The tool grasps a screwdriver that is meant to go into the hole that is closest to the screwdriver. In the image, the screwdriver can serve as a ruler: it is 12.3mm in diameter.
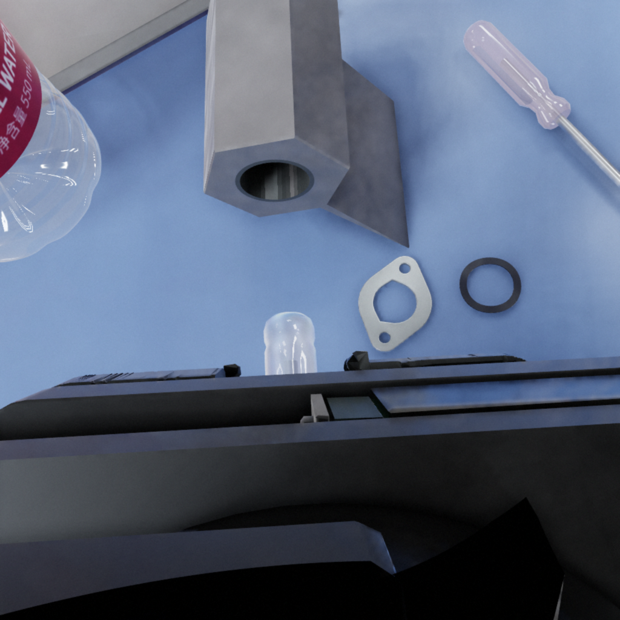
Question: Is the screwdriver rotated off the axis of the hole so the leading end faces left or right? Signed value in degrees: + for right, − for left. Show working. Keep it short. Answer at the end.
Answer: Leading end at [288, 314]
10 mm back along its center line: [290, 353]
If it were straight, that would be at [289, 354]
The difference has a component of 0.7 px right
At about 4.18 px/mm, that's 0.7 / 4.18 = 0.2 mm
Its tail end leans asin(0.2 / 10) = 1° that way, so its leading end points left
Final answer: -1
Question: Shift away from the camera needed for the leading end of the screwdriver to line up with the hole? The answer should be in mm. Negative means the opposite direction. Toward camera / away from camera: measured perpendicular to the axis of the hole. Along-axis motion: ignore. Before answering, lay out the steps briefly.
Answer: Leading end at [288, 314], hole at [274, 182]
Gap along the axis ≈ 30.6 mm
Pushed straight in, it lands at [284, 204]
Its miss has a component of 22.5 px farther from the camera
Scale that way ≈ 2.04 px/mm
Offset = 22.5 / 2.04 = 11.0 mm
Final answer: -11.0
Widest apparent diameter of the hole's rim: 70 px
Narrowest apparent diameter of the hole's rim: 37 px
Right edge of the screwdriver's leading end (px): [308, 313]
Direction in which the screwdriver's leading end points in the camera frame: [-0.06, -0.94, 0.34]
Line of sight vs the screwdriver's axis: 70°
